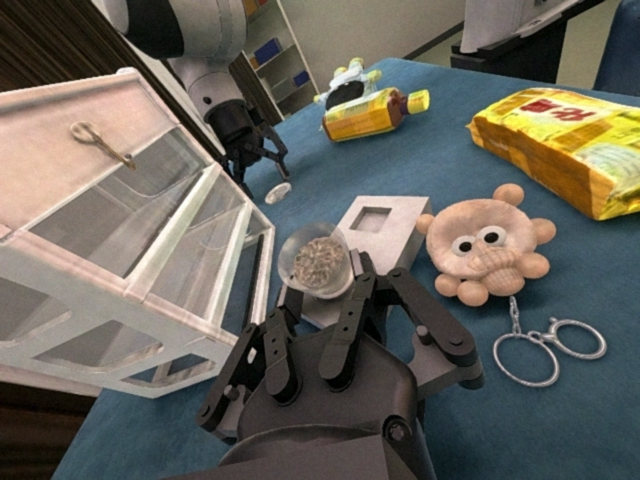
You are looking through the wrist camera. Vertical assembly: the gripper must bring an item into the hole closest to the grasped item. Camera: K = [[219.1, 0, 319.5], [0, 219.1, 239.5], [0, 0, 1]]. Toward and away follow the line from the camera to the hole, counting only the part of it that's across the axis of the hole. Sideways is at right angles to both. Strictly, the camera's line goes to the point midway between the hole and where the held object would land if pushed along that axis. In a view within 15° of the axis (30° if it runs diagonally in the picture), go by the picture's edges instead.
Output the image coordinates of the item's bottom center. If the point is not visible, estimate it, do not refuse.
(330, 273)

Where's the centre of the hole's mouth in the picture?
(333, 277)

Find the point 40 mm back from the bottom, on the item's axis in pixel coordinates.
(309, 252)

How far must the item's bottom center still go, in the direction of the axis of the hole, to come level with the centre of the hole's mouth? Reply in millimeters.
7.3 mm

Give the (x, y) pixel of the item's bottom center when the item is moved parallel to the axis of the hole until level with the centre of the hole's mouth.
(333, 277)

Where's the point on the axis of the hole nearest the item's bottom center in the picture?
(330, 273)

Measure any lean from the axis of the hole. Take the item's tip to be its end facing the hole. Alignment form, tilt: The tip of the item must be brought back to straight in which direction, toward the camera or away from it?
The tip must be brought back 9° toward the camera.
